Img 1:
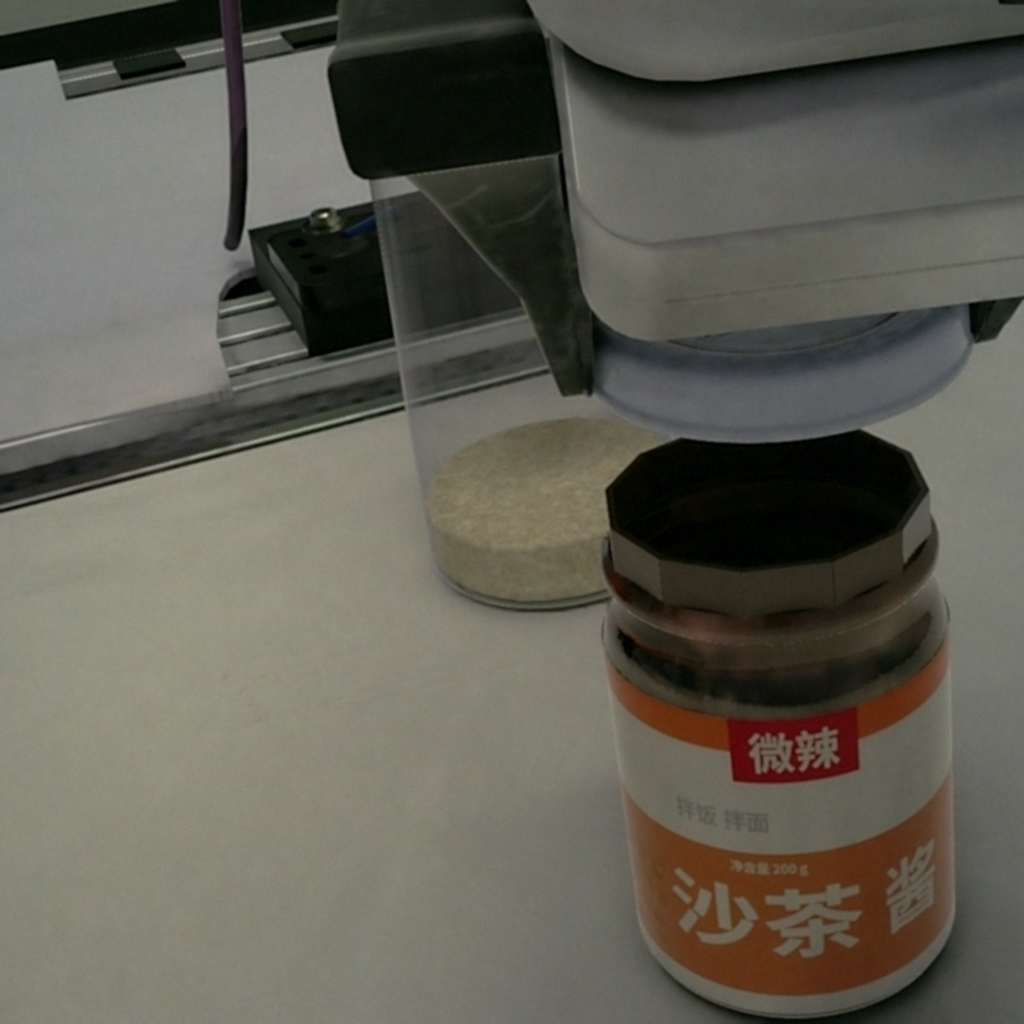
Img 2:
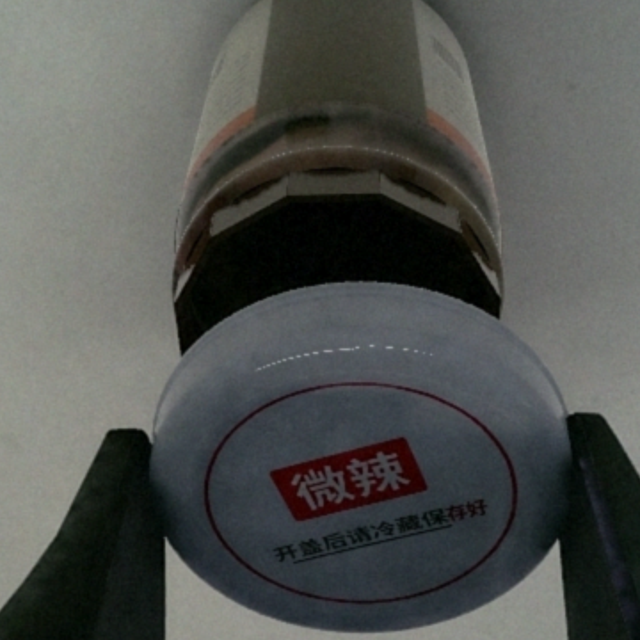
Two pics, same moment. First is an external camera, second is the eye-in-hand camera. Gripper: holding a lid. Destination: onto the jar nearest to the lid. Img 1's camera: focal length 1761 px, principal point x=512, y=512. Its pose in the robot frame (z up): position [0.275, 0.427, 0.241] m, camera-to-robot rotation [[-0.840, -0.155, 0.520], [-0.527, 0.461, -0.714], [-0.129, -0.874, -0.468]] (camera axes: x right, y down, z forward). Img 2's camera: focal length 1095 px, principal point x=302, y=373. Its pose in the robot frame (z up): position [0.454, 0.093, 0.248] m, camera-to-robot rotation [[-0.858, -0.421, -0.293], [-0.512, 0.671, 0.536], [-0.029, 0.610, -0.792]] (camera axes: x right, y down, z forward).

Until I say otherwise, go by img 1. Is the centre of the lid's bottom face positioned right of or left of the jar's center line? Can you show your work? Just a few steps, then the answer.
Leading end at x=776, y=353, jar at x=763, y=489
Gap along the axis ≈ 26.2 mm
Pushed straight on, it lands at x=785, y=493
Its miss has a component of 21.7 px right
Scale that way ≈ 5.88 px/mm
Offset = 21.7 / 5.88 = 3.7 mm
Answer: Right

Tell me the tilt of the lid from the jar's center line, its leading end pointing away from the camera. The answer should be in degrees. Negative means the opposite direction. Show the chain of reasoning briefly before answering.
Leading end at x=776, y=353
10 mm back along its center line: x=772, y=297
If it were straight, that would be at x=772, y=296
The difference has a component of 0.6 px towards the camera
At about 2.33 px/mm, that's 0.6 / 2.33 = 0.3 mm
Its rear end leans asin(0.3 / 10) = 2° that way, so its leading end points away from the camera
Answer: 2

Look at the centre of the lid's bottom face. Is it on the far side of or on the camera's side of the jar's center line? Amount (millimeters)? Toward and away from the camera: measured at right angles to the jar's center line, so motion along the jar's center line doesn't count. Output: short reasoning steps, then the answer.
Img 1: leading end at x=776, y=353, jar at x=763, y=489
Img 2: leading end at x=359, y=451, jar at x=337, y=337
Let g be the gap along the axis, d the offset away from img 1's camera, and s the offset to the right in img 1
s ≈ 3.7 mm
In img 1 it looks 22.1 mm out along the axis: 0.88 g + 0.47 d = 22.1
In img 2 it looks 17.3 mm out along the axis: 0.58 g - 0.81 d + 0.07 s = 17.3
Solving: g = 26.3 mm, d = -2.2 mm
Answer: 2.2 mm to the camera's side

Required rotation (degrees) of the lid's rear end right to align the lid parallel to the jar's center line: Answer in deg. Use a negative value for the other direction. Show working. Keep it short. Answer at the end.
Leading end at x=776, y=353
10 mm back along its center line: x=772, y=297
If it were straight, that would be at x=772, y=296
The difference has a component of 0.6 px left
At about 6.26 px/mm, that's 0.6 / 6.26 = 0.1 mm
Its rear end leans asin(0.1 / 10) = 1° that way, so its leading end points right
Answer: 1
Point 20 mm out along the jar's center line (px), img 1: x=755, y=383
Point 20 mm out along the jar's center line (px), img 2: x=336, y=412
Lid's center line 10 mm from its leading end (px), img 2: x=359, y=498
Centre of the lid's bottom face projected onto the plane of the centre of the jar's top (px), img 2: x=357, y=349
